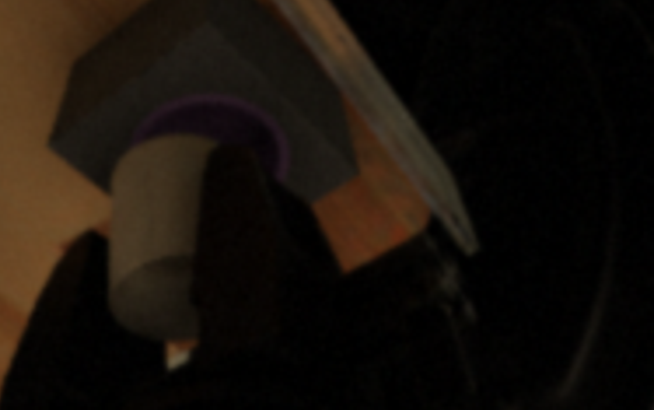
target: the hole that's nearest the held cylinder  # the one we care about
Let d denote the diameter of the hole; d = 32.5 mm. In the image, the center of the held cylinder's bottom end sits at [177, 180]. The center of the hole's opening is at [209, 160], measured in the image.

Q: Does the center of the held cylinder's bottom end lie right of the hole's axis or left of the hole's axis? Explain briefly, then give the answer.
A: Leading end at [177, 180], hole at [209, 160]
Gap along the axis ≈ 10.8 mm
Pushed straight in, it lands at [180, 149]
Its miss has a component of 30.0 px left
Scale that way ≈ 4.36 px/mm
Offset = 30.0 / 4.36 = 6.9 mm
Answer: left
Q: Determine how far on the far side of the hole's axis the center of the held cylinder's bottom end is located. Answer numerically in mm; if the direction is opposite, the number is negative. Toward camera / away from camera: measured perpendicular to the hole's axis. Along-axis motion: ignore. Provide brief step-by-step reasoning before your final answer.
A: Leading end at [177, 180], hole at [209, 160]
Gap along the axis ≈ 10.8 mm
Pushed straight in, it lands at [180, 149]
Its miss has a component of 9.5 px towards the camera
Scale that way ≈ 3.45 px/mm
Offset = 9.5 / 3.45 = 2.8 mm
Answer: -2.8
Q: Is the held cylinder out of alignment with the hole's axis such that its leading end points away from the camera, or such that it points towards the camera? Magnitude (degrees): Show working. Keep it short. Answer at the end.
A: If it were straight, the held cylinder would be seen about 40° from end-on
It's seen about 47° from end-on
Its rear end leans 47 - 40 = 7° away from the camera, so its leading end points towards the camera
Answer: towards, 7°
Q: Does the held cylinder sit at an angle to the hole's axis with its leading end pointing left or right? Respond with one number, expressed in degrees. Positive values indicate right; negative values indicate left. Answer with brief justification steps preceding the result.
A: Leading end at [177, 180]
30 mm back along its center line: [186, 299]
If it were straight, that would be at [169, 287]
The difference has a component of 17.2 px right
At about 5.44 px/mm, that's 17.2 / 5.44 = 3.2 mm
Its rear end leans asin(3.2 / 30) = 6° that way, so its leading end points left
Answer: -6
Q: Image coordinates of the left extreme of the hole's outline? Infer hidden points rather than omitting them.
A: [138, 157]
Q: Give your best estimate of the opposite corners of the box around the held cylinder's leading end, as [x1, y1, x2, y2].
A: [111, 132, 242, 222]
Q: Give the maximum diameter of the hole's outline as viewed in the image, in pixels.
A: 141 px
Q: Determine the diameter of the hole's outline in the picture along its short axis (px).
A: 110 px
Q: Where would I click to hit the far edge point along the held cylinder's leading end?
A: [175, 222]
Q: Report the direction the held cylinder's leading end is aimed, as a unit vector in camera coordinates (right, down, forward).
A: [-0.10, -0.64, 0.76]
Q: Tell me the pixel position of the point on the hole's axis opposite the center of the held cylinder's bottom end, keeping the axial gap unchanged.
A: [208, 191]
